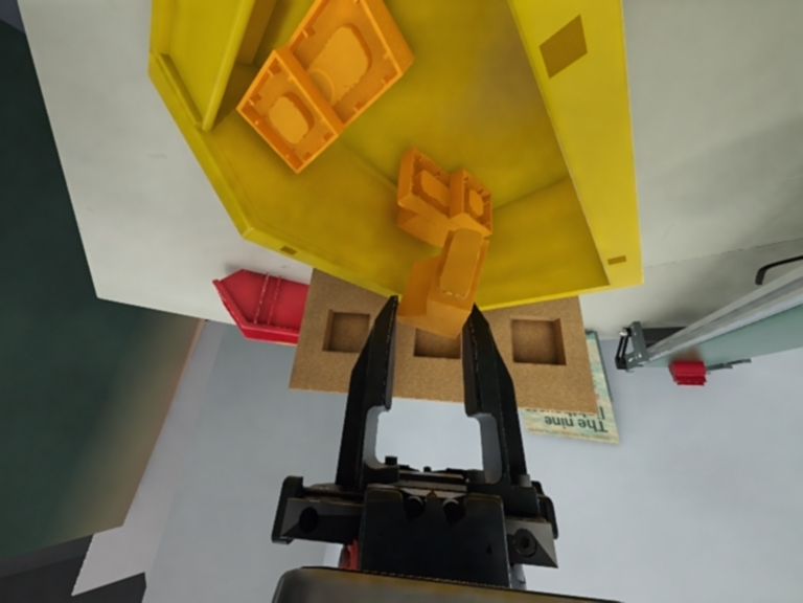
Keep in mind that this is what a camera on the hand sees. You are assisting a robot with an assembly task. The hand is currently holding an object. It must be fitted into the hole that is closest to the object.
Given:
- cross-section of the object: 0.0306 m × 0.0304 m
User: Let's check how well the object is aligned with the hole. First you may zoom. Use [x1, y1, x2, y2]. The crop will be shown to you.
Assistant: [360, 220, 520, 380]
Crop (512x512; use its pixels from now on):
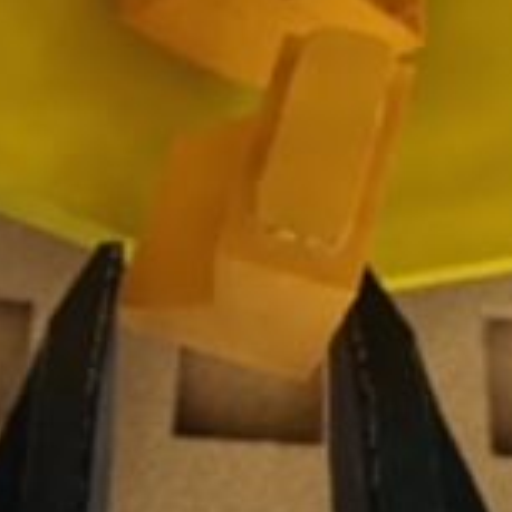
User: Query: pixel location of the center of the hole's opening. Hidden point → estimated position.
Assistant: [248, 366]
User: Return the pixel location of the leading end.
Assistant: [238, 267]
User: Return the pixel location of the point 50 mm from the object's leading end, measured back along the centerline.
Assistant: [254, 112]
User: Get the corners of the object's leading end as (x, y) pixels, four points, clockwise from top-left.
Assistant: [178, 165], [352, 210], [306, 383], [122, 326]
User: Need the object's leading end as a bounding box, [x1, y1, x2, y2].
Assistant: [122, 165, 352, 383]
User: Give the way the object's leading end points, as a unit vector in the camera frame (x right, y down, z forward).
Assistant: [0.09, 0.34, 0.94]
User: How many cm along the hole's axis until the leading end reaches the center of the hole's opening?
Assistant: Hard to tell when looking along the axis: probably 5.6 to 7.7 cm. A side view would settle it.
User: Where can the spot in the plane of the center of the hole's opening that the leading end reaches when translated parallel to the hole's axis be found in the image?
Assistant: [235, 357]
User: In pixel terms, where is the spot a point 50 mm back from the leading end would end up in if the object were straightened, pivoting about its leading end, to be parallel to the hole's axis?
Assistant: [244, 116]
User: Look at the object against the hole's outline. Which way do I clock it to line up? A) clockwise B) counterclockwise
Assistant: B
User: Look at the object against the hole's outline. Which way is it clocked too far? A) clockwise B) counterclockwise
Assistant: A
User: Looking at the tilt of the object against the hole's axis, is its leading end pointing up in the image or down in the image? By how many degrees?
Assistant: Down, 1 degree
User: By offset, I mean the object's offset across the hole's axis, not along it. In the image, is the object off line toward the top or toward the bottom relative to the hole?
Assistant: Toward the top
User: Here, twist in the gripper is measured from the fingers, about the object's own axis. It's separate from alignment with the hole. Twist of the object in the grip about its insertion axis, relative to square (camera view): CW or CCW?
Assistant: CW
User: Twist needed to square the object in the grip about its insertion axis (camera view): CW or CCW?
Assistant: CCW
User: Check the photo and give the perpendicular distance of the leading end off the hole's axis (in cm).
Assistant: 0.4 cm
